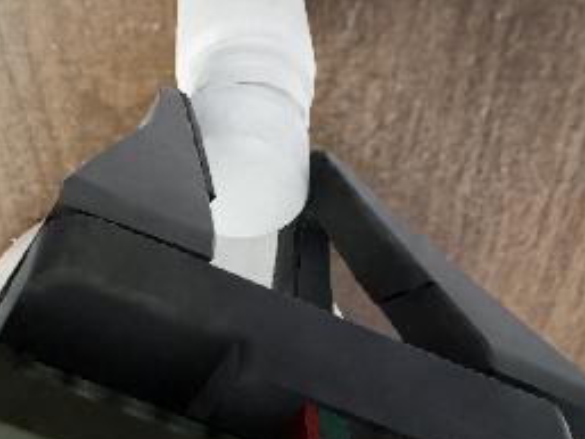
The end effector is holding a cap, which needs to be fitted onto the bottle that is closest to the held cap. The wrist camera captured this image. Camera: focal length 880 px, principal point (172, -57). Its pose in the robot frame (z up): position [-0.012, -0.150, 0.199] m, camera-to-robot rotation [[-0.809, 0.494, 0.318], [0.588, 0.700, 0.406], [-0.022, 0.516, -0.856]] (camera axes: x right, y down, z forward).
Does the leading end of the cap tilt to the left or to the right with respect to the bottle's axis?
right
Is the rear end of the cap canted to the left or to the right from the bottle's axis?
left
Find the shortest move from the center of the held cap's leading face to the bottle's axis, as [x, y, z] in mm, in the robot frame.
[-1.9, 1.8, 0.0]
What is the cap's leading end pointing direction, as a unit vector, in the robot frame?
[-0.08, 0.05, -1.00]
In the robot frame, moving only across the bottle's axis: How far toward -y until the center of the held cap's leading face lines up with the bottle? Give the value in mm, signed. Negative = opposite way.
-1.8
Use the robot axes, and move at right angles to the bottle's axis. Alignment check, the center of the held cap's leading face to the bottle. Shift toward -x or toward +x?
-x
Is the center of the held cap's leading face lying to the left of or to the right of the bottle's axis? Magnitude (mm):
2.6 mm left
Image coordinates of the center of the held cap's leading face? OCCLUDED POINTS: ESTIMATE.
(238, 136)
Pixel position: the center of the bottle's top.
(249, 125)
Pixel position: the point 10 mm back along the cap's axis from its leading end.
(235, 170)
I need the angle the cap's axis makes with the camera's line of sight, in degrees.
44
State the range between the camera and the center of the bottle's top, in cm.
19.5 cm
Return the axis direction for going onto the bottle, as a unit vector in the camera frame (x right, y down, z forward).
[0.02, -0.52, 0.86]
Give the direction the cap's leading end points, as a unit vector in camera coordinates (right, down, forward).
[0.12, -0.52, 0.85]
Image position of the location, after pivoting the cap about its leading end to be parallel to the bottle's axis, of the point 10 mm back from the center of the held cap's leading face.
(240, 170)
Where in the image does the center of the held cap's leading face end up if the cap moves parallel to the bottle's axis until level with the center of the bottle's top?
(237, 124)
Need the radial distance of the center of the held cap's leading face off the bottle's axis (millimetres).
2.6
